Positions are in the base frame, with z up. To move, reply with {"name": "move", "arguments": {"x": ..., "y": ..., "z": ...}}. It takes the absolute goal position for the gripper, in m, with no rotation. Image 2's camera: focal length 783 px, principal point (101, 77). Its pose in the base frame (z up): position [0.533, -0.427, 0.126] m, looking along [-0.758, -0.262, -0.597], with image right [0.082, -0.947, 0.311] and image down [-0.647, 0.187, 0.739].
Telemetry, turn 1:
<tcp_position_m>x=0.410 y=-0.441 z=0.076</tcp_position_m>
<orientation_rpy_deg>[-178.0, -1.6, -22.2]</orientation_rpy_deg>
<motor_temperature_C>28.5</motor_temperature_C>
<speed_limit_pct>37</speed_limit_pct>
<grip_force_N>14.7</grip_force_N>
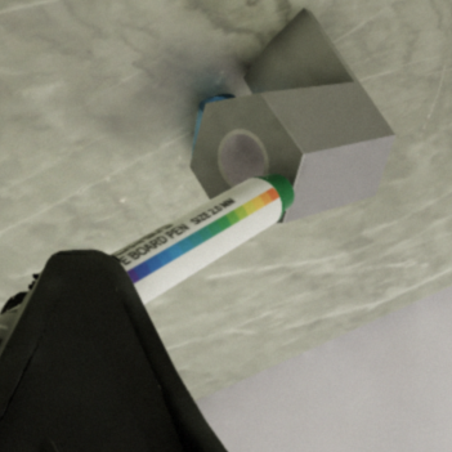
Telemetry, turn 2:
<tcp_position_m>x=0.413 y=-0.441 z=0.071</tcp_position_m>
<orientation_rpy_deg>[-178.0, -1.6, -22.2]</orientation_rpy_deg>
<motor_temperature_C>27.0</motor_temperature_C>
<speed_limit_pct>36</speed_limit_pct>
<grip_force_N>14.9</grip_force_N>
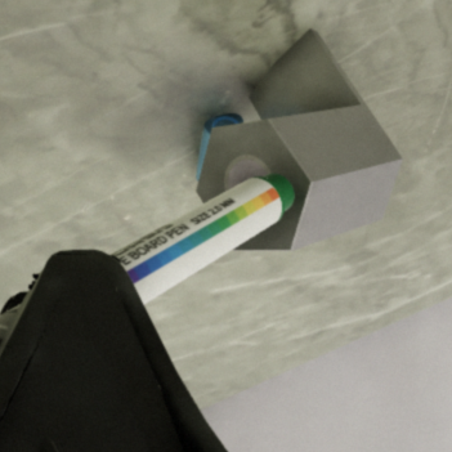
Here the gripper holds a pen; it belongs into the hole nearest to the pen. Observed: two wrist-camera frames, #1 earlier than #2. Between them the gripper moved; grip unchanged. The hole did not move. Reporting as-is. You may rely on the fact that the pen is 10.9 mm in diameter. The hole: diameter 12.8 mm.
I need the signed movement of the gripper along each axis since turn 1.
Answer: x=0.003 y=0.000 z=-0.005
